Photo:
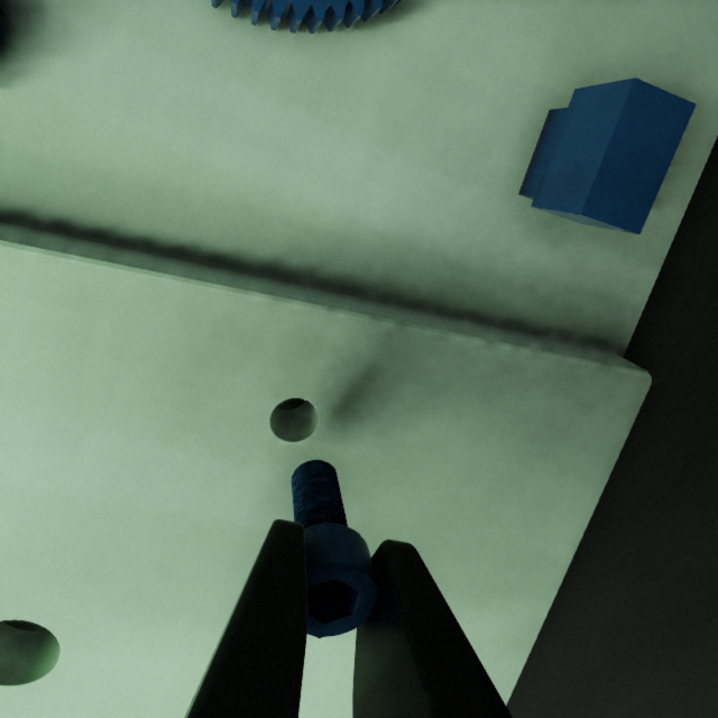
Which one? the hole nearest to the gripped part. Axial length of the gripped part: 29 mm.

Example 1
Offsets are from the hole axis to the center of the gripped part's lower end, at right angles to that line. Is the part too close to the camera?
No.
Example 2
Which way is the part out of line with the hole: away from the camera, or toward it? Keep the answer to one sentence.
It is out of line away from the camera.
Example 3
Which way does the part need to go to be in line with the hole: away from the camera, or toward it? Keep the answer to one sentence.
It needs to go toward the camera.
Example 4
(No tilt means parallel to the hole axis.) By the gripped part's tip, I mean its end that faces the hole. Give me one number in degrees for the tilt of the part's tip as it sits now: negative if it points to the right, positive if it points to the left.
-3.9°
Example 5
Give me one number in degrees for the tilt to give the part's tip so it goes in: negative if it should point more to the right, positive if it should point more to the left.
+3.9°
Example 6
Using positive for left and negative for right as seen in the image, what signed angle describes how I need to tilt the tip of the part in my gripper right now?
3.9°
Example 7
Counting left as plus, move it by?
1 mm
